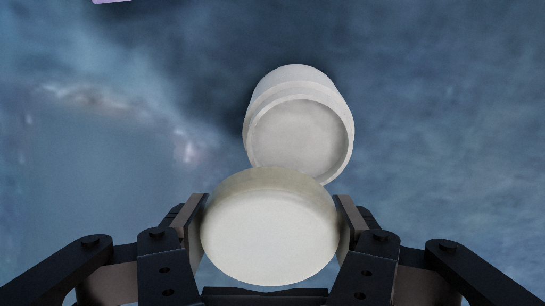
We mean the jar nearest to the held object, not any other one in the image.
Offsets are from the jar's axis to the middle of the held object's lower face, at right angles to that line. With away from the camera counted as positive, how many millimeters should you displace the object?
-28 mm
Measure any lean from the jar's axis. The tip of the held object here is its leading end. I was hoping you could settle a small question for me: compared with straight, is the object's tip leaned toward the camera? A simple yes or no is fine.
Yes
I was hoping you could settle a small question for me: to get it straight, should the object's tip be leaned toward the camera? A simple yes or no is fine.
No
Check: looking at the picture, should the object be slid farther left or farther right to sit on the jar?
Farther right
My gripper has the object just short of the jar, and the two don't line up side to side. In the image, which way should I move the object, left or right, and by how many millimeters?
Right, 13 mm
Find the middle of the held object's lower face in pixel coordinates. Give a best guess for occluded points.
[270, 220]
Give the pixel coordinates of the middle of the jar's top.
[299, 146]
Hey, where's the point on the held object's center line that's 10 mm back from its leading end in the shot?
[269, 237]
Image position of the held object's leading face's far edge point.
[272, 265]
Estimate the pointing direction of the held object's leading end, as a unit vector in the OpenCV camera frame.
[0.01, -0.53, 0.85]
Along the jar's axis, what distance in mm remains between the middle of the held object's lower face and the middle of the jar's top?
12 mm
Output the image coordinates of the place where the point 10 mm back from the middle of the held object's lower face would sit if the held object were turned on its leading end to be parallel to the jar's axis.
[269, 235]
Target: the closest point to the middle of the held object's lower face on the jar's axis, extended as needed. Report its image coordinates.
[301, 159]
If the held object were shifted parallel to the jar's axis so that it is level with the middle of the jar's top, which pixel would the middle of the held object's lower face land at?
[270, 203]
